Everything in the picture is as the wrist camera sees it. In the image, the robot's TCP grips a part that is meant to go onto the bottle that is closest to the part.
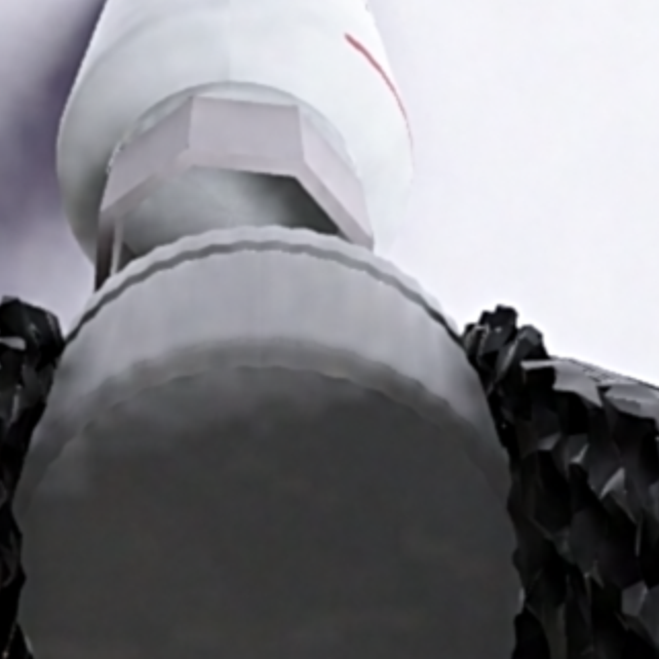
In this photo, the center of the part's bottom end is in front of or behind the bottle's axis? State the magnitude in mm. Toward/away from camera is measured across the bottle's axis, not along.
In front, 0.2 mm

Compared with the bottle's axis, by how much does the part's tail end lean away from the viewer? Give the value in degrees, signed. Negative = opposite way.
-6

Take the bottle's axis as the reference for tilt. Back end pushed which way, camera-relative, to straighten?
Away from the camera.

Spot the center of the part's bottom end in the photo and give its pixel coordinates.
(263, 427)

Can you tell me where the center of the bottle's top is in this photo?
(230, 277)

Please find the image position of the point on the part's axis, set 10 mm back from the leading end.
(263, 526)

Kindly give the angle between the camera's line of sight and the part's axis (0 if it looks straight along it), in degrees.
33 degrees

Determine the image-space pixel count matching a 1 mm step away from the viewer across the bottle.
10.4

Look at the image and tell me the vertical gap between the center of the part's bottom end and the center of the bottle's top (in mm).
18.9 mm

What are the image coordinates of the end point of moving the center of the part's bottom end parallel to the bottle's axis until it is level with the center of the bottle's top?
(260, 276)

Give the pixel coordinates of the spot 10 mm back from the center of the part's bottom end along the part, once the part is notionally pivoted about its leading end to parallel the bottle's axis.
(265, 540)
